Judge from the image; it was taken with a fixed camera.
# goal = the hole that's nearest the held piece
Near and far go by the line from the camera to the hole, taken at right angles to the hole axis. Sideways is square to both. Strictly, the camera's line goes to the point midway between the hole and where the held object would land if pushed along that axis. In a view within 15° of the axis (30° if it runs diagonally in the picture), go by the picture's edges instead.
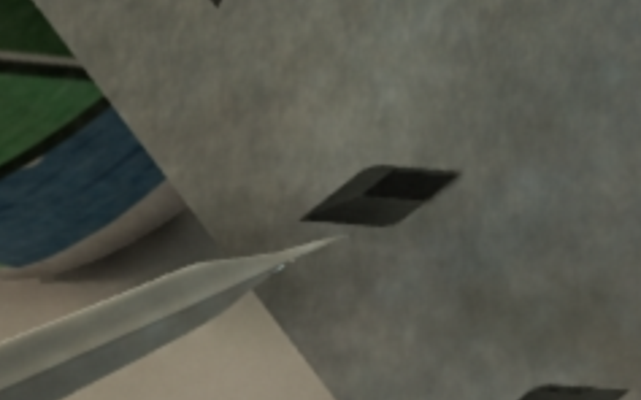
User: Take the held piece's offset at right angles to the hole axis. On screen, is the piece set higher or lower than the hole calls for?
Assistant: lower
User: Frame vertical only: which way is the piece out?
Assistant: Toward the bottom
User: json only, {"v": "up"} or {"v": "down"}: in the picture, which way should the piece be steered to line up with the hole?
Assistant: {"v": "up"}
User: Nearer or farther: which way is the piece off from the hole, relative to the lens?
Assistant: Farther
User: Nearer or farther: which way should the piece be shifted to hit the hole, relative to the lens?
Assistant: Nearer
